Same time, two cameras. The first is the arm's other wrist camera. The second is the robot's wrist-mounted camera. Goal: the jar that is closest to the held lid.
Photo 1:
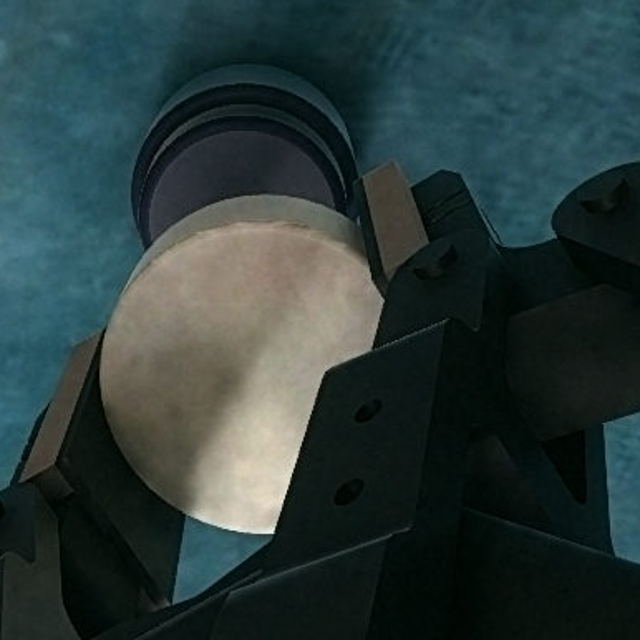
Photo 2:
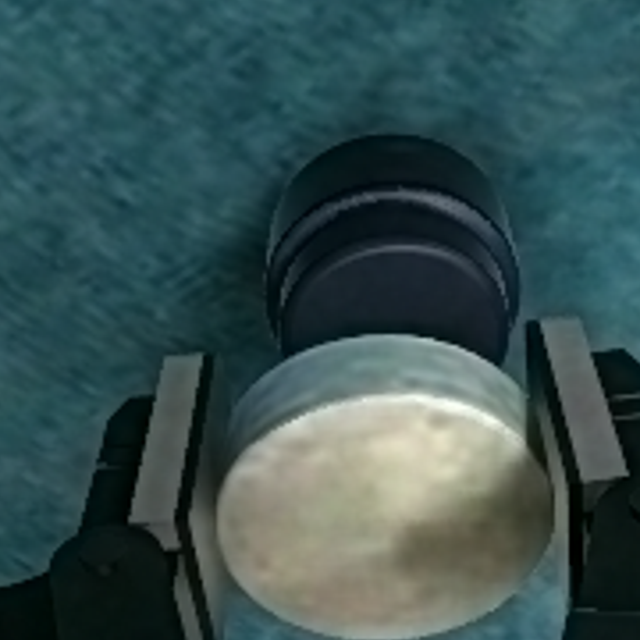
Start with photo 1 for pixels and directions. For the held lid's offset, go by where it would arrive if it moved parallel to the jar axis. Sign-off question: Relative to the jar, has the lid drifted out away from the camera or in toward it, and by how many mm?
Out away from the camera, 3.5 mm

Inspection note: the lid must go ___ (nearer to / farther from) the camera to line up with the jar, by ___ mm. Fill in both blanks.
Nearer to, 3.5 mm

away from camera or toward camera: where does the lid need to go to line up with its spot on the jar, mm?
toward camera, 3.5 mm

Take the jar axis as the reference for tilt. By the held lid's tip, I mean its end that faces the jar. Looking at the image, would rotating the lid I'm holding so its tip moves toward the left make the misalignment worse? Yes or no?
No

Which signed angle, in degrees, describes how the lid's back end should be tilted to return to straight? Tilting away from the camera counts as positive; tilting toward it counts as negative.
+2°

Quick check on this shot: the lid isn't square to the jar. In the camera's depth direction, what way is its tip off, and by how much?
Away from the camera, 2°

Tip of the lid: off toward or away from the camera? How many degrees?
Away, 2°

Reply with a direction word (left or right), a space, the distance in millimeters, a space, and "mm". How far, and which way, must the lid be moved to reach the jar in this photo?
left 4.9 mm

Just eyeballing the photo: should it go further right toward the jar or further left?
It should go further left.
